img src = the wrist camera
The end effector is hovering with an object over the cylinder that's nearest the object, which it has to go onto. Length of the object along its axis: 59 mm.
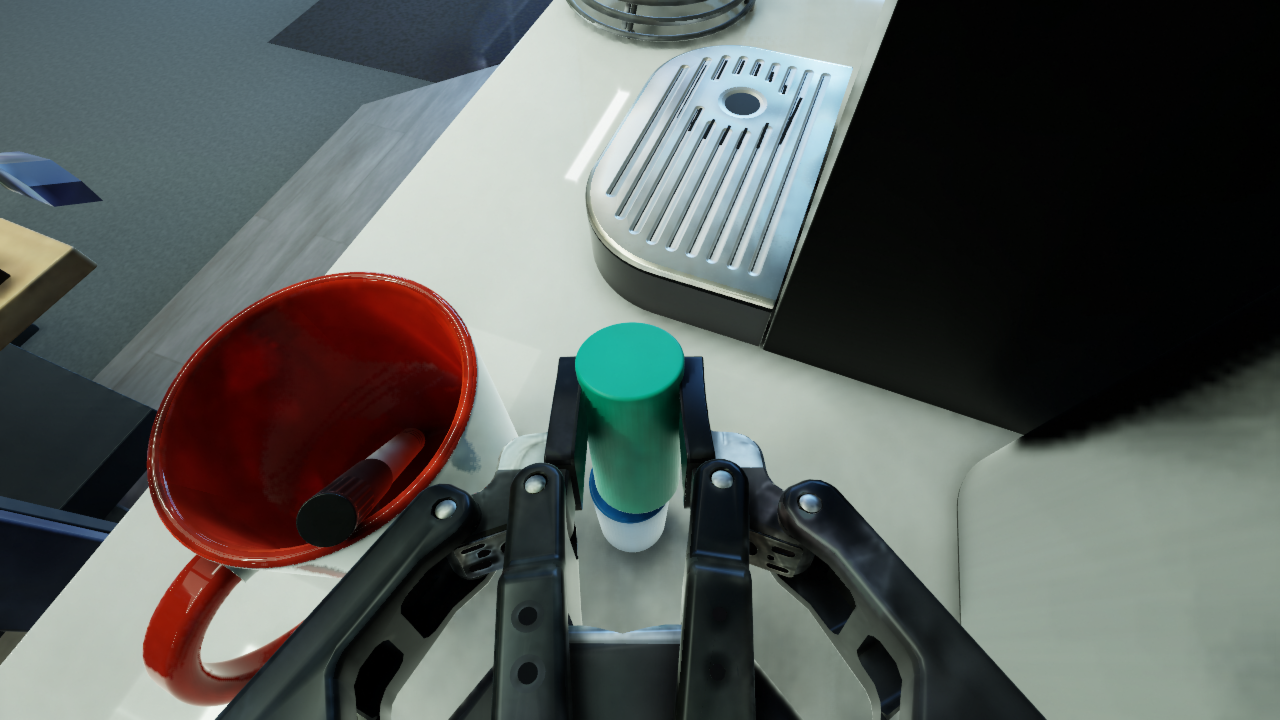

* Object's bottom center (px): (637, 475)
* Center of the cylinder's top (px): (630, 480)
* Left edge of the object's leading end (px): (595, 478)
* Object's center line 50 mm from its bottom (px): (630, 379)
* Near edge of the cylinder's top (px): (632, 523)
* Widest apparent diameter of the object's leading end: 85 px
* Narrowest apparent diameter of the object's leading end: 73 px
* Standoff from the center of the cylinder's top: 4.2 mm
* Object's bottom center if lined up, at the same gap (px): (630, 476)
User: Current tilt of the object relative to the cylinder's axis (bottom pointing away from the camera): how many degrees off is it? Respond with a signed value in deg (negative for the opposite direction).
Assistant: -14.9
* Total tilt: 14.9°
